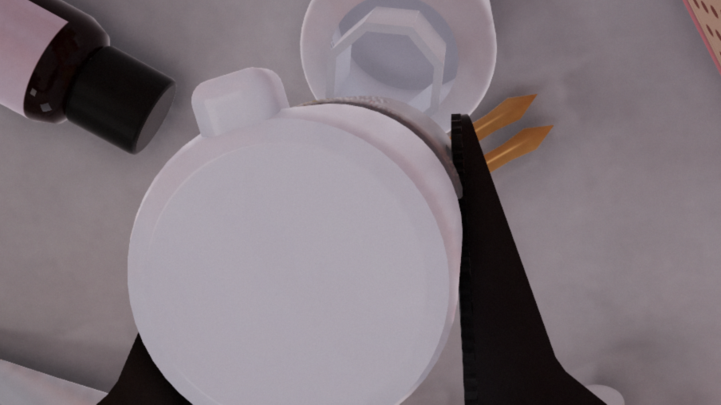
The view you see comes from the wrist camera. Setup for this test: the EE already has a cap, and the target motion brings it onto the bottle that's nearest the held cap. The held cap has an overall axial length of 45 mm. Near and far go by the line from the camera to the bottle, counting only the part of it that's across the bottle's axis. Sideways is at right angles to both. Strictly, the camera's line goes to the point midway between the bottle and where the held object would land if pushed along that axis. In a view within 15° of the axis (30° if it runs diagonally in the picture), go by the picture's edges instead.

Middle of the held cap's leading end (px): (368, 196)
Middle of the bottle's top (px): (383, 82)
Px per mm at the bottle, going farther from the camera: 5.9
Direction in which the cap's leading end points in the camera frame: [0.10, -0.11, 0.99]

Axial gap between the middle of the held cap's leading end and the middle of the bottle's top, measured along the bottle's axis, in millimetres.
Hard to tell when looking along the axis: roughly 26 to 40 mm. A look from the side would help.
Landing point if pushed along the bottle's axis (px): (394, 118)
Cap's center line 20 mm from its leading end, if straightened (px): (345, 267)

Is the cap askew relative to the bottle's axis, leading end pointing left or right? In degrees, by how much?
5° right

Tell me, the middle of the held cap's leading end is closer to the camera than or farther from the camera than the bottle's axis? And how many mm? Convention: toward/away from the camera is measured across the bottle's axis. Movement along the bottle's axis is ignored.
5.2 mm farther

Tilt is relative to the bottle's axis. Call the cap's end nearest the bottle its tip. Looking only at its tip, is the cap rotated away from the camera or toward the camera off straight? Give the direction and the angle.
Away from the camera, 12°

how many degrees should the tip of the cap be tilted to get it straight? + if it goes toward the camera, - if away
+12°
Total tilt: 13°
